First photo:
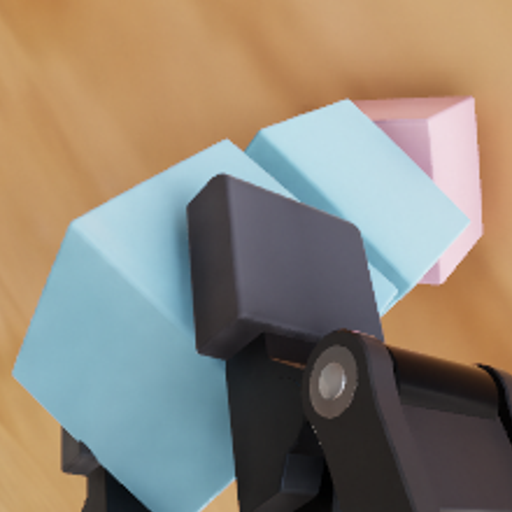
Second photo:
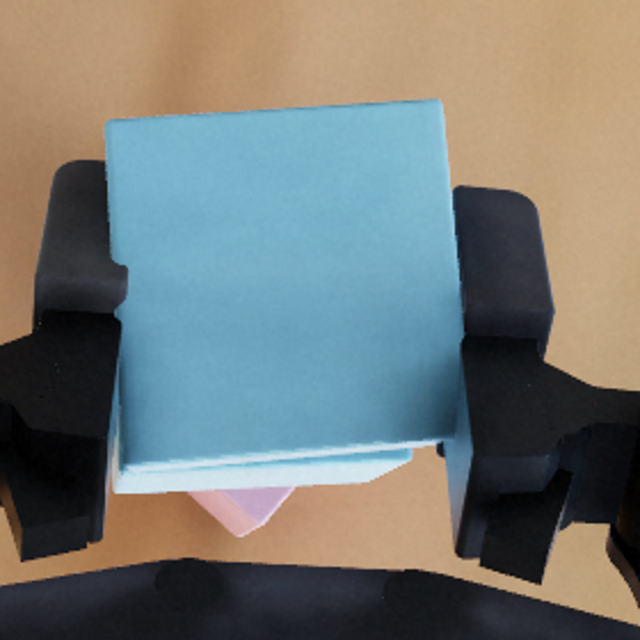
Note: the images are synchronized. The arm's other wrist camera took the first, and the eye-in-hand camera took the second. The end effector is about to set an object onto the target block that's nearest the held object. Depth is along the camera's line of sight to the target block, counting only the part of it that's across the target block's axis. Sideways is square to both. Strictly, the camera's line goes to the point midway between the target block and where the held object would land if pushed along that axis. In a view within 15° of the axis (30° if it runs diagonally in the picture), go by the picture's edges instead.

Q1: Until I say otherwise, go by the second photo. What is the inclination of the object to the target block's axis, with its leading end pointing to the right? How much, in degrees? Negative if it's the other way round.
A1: +2
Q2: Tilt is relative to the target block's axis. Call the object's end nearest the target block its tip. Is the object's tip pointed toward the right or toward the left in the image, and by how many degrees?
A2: Toward the right, 2°
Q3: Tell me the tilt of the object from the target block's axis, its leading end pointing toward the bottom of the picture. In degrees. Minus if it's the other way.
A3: -4
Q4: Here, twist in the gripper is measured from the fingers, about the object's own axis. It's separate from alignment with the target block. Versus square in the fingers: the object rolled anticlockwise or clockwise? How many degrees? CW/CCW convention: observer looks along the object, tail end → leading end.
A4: 8° anticlockwise
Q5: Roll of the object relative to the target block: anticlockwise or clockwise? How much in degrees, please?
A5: 2° anticlockwise
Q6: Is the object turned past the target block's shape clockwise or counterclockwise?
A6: counterclockwise
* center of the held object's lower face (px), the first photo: [259, 281]
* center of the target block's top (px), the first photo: [276, 272]
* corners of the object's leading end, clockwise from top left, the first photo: [227, 135], [400, 288], [286, 405], [145, 276]
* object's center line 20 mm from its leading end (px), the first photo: [176, 353]
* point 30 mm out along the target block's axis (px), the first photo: [145, 364]
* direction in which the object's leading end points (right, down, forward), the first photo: [0.50, -0.45, 0.74]
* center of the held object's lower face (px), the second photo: [268, 309]
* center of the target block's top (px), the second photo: [263, 319]
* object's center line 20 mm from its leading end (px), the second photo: [281, 288]
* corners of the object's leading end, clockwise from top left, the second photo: [111, 174], [401, 154], [428, 446], [128, 473]
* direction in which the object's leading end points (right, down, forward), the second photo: [-0.13, 0.23, 0.96]
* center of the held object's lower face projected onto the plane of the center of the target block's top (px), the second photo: [264, 316]
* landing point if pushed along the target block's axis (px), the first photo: [275, 270]
